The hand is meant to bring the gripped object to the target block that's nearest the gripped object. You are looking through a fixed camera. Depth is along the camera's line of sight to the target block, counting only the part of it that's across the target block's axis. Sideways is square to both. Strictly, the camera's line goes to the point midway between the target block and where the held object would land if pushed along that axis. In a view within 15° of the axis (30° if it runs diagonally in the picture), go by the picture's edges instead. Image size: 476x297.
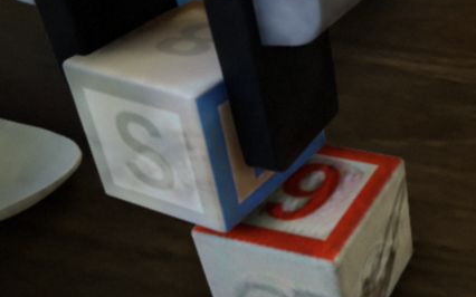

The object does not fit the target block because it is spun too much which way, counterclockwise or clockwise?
clockwise
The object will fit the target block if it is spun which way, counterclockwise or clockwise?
counterclockwise
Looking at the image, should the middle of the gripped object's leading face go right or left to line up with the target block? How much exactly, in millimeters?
13 mm right
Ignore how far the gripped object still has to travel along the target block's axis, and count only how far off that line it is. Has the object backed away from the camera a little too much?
Yes
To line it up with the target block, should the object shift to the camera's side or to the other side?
the camera's side
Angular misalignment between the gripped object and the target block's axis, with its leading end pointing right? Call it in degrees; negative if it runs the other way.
-1
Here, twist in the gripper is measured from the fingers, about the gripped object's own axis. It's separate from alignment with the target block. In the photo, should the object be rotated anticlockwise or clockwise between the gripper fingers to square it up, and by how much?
It should be rotated 6° anticlockwise between the fingers.
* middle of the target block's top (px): (304, 190)
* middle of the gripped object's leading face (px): (223, 168)
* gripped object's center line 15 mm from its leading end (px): (207, 107)
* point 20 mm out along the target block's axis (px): (287, 109)
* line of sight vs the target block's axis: 49°
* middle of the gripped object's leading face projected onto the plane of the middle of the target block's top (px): (225, 174)
